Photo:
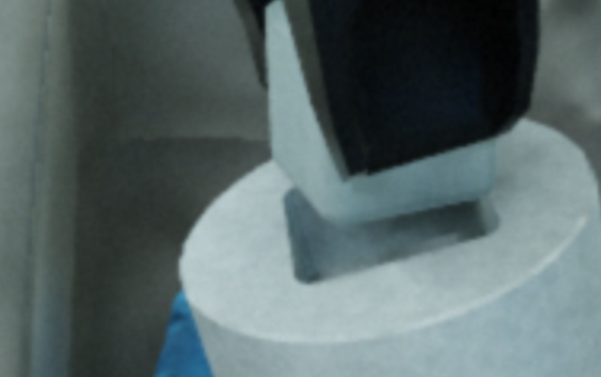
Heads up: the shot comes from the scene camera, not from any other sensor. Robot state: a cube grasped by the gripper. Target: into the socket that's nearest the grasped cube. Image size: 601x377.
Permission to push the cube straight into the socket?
No. Swing the cube's tail end 12° left and 2° closer to the camera, pivoting on its leading end. Twist it 15° clockwise, as seen from its tail end. Move the cube 4 mm closer to the camera. Then slide it straight in.

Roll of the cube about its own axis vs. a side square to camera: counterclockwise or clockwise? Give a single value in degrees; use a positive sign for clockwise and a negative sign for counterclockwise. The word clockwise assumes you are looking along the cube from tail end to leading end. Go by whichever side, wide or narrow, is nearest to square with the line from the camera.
-22

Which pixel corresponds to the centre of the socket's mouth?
[386, 209]

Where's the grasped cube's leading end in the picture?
[382, 180]

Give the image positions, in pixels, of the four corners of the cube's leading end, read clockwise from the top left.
[268, 162], [426, 134], [501, 199], [329, 234]

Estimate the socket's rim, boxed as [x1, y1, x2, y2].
[281, 141, 505, 288]

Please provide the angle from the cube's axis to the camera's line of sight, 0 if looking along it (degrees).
65°

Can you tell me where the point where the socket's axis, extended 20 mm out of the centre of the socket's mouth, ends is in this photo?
[353, 78]

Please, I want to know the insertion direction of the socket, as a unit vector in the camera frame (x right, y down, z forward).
[0.17, 0.88, 0.45]

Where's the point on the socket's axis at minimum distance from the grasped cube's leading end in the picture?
[382, 192]

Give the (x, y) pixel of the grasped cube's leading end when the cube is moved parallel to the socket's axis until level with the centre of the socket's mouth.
[386, 196]
